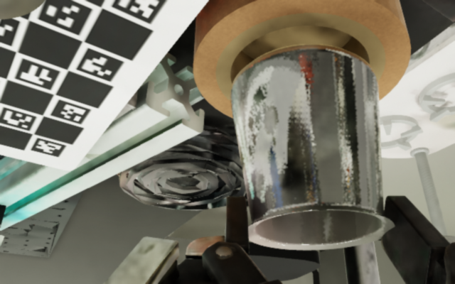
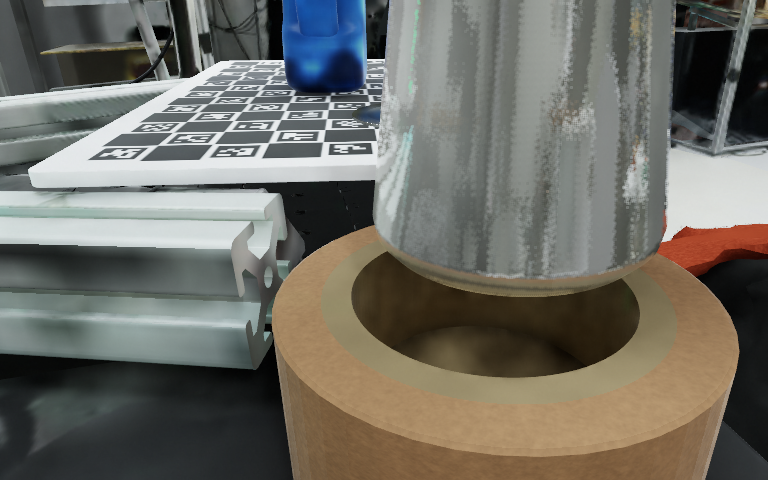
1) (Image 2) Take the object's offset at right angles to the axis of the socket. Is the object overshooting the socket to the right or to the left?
right
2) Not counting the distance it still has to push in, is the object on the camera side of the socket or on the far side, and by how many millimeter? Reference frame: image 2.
On the far side, 6 mm.
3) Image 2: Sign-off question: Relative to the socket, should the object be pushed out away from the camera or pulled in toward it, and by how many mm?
In toward the camera, 6 mm
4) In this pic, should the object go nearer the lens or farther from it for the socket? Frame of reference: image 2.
Nearer
